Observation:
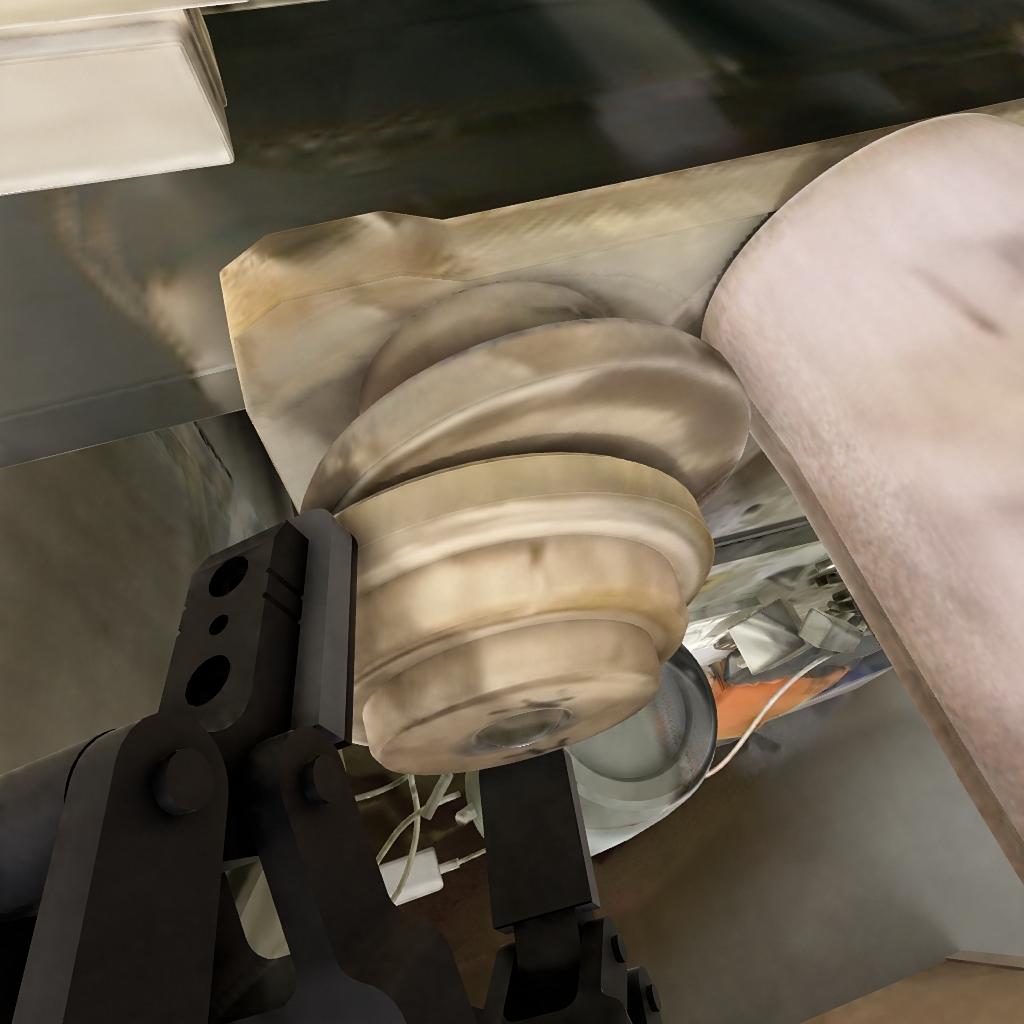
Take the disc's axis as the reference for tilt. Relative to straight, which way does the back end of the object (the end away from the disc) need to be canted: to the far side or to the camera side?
Far side

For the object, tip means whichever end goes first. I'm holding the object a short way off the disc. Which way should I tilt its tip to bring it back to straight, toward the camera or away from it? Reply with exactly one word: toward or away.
toward

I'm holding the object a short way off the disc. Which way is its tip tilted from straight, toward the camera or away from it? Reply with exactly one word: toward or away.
away

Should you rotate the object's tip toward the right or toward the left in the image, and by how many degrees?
Toward the left, 3°

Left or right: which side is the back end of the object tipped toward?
Left

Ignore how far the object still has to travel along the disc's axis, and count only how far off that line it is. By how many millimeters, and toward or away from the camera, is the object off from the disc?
11.6 mm away from the camera.

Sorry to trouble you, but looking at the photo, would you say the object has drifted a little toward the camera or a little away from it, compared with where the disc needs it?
away

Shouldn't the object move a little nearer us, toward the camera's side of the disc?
Yes

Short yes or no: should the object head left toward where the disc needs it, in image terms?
No

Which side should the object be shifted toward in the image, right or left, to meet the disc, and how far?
Right, 15.2 mm

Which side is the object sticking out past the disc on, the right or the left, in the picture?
left
